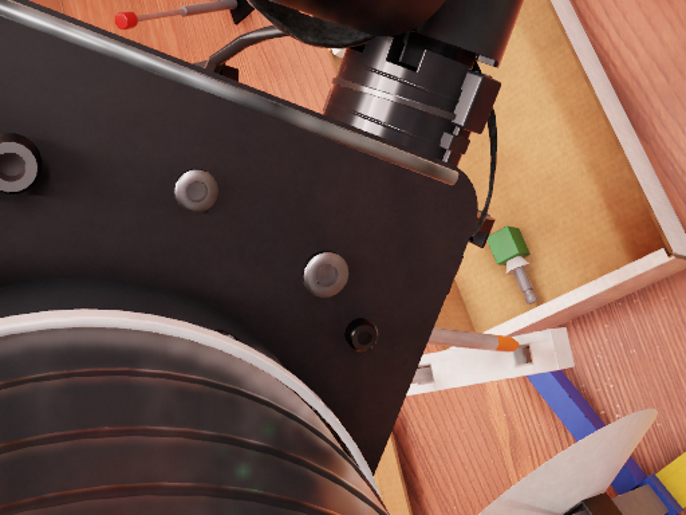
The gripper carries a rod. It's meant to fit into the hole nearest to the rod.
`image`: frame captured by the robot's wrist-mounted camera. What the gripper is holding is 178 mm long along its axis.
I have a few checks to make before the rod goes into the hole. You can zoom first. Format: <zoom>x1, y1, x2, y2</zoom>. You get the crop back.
<zoom>420, 280, 560, 420</zoom>
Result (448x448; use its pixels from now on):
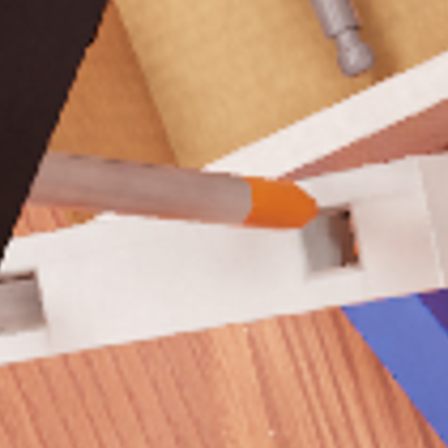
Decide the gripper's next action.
Tilt the rod's tail end 6.0° toward the bottom of the picture and 7.9° nearer to the camera, pivoting on its leading end. Move the rod 4 mm toward the bottom of the picture. Then push it straight in.
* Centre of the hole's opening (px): [326, 242]
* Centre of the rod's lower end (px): [309, 208]
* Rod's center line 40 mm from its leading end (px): [72, 181]
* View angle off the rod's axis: 33.9°
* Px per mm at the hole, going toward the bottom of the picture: 9.5
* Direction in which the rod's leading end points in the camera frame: [0.71, 0.14, 0.69]
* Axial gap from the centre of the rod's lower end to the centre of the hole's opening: 4 mm
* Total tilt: 9.9°
